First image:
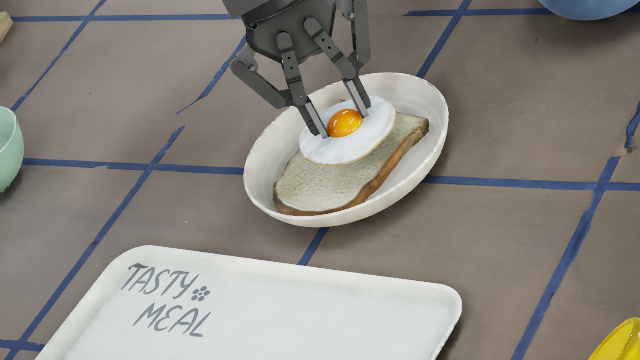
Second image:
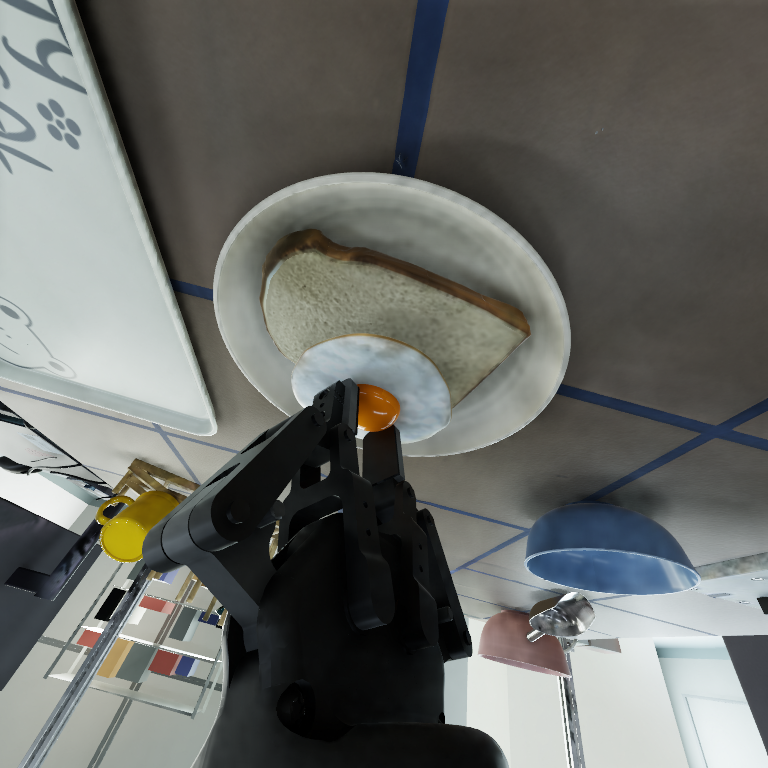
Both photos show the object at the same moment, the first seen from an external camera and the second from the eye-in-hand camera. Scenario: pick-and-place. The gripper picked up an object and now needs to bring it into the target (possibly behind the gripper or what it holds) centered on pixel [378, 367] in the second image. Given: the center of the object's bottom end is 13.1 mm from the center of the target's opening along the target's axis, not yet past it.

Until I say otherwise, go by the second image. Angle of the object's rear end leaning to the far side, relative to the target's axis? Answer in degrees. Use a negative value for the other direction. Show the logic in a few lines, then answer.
Leading end at x=372, y=395
10 mm back along its center line: x=368, y=409
If it were straight, that would be at x=368, y=409
The difference has a component of 0.2 px to the near side
At about 1.02 px/mm, that's 0.2 / 1.02 = 0.2 mm
Its rear end leans asin(0.2 / 10) = 1° that way, so its leading end points to the far side
=> -1
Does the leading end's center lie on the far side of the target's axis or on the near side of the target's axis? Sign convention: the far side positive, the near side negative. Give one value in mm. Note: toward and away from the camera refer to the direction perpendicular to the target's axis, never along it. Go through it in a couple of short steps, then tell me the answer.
The second image: leading end at x=372, y=395, target at x=378, y=367
The first image: leading end at x=349, y=132, target at x=343, y=143
Let g be the gap along the axis, d the offset away from the second image's camera, and s the offset to the right in the second image
s ≈ 0.8 mm
In the second image it looks 17.0 mm out along the axis: 0.73 g + 0.68 d = 17.0
In the first image it looks 6.8 mm out along the axis: 0.82 g - 0.4 d + 0.41 s = 6.8
Solving: g = 13.2 mm, d = 10.8 mm
=> 10.8
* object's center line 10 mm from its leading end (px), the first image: x=345, y=124
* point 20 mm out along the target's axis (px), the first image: x=336, y=126
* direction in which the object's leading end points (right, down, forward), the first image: [0.37, 0.74, 0.56]
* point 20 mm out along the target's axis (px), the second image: x=371, y=393
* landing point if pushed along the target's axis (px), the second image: x=376, y=379
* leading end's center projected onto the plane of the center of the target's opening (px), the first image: x=354, y=143
